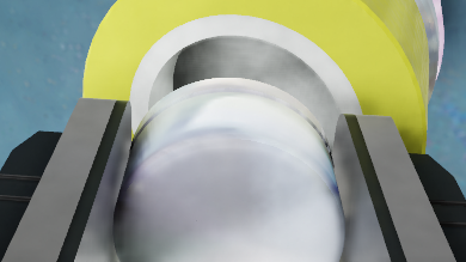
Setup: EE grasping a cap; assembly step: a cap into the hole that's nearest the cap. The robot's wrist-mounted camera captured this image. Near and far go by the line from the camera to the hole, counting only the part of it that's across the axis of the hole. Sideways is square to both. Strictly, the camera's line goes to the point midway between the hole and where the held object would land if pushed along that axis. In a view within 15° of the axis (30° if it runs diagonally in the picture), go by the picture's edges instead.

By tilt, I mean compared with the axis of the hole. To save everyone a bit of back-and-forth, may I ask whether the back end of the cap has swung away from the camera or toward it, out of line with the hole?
Toward

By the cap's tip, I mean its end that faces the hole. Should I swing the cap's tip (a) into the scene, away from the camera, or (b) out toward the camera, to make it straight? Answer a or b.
b

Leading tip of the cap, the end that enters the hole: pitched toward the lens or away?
Away

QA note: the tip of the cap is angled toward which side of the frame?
Left

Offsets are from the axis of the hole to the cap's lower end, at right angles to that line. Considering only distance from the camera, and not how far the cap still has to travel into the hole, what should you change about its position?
Move it closer to the camera

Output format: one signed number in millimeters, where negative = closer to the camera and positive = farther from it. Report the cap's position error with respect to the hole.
2.8
